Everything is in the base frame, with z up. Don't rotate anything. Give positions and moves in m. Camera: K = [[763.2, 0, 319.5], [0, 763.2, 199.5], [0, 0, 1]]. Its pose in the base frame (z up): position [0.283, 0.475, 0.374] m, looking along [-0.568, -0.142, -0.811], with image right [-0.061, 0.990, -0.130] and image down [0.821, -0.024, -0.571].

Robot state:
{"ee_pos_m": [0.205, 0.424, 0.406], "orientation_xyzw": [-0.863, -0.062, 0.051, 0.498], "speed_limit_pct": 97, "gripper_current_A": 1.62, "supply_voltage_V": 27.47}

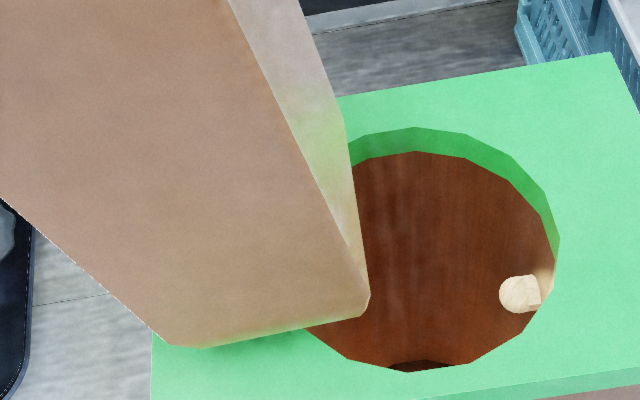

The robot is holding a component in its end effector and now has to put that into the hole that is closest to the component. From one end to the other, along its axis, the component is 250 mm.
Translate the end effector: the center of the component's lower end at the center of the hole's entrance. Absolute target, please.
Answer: [0.195, 0.453, 0.394]
